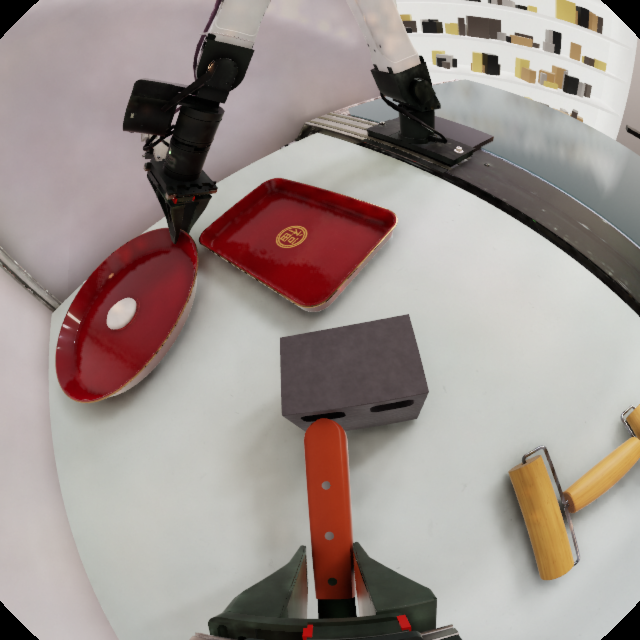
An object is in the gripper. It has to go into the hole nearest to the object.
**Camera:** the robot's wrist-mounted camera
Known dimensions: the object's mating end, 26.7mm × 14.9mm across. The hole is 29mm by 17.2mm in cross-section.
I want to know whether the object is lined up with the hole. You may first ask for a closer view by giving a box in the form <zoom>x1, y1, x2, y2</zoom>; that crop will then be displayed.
<zoom>190, 390, 420, 620</zoom>
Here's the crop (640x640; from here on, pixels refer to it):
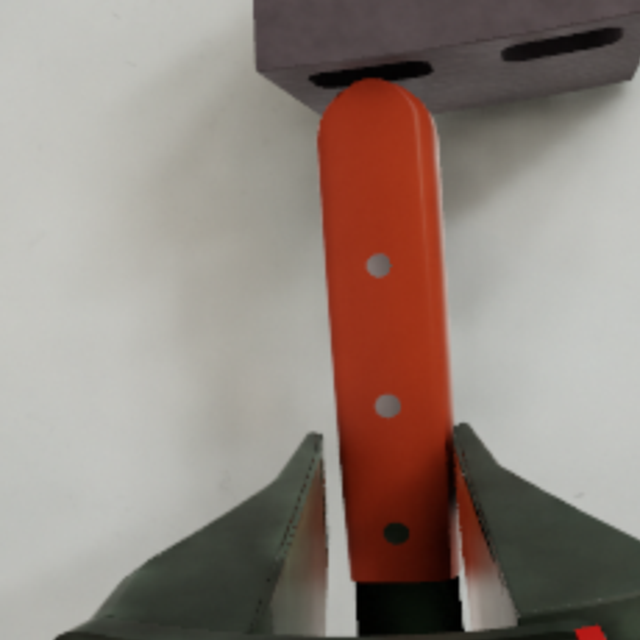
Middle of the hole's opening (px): (371, 75)
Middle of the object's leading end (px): (374, 88)
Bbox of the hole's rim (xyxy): [307, 61, 434, 88]
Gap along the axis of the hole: 3.7 mm
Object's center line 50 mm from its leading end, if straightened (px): (393, 300)
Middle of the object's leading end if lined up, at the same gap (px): (372, 90)
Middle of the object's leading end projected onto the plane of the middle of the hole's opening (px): (372, 73)
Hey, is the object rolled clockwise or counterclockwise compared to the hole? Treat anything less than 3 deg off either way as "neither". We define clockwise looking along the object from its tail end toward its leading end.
neither
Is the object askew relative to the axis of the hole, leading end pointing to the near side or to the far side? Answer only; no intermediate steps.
Far side
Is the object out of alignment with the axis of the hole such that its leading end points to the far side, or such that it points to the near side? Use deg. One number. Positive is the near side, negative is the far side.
-6
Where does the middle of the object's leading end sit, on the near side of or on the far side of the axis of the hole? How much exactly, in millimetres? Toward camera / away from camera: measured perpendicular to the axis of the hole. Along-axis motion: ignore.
Can't tell exactly from this view: somewhere between 8.0 mm to the near side and 4.0 mm to the far side. A closer look or another angle would help.
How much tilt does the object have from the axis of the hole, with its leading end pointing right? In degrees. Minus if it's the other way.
1
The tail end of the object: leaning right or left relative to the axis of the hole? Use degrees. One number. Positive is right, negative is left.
-1
